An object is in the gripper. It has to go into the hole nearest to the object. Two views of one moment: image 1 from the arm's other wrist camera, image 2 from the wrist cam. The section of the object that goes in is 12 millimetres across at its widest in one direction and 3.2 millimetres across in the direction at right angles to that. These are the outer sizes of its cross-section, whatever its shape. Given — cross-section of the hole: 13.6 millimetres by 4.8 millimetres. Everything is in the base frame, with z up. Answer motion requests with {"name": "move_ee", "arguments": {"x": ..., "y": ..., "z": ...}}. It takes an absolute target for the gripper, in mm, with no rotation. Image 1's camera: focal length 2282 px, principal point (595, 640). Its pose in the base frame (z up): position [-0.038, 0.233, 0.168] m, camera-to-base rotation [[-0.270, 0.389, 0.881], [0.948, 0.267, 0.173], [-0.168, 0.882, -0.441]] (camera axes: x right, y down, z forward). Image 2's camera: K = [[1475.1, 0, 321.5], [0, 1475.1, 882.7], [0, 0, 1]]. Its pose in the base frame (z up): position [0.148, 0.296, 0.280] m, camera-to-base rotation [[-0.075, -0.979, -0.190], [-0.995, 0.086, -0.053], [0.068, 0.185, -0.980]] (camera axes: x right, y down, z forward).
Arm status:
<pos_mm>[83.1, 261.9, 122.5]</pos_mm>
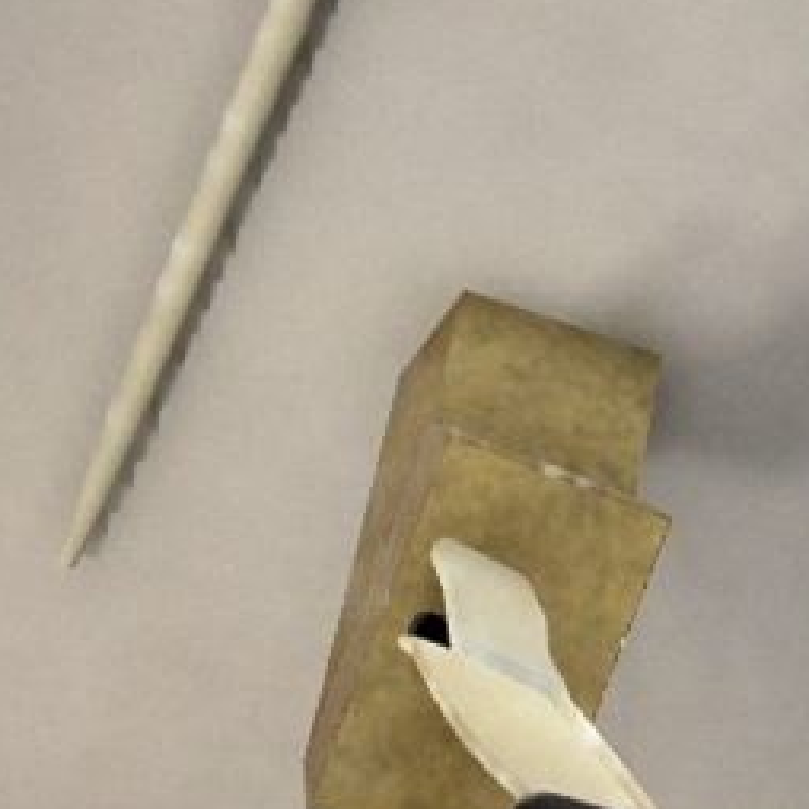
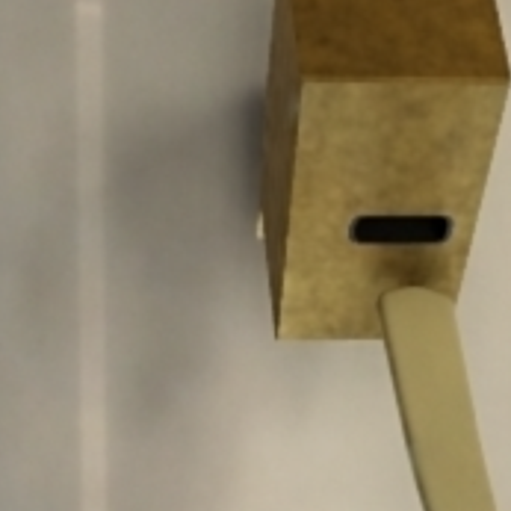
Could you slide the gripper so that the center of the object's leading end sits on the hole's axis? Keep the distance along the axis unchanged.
{"name": "move_ee", "arguments": {"x": 88.3, "y": 264.0, "z": 130.7}}

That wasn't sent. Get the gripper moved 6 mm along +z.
{"name": "move_ee", "arguments": {"x": 83.1, "y": 261.9, "z": 128.5}}
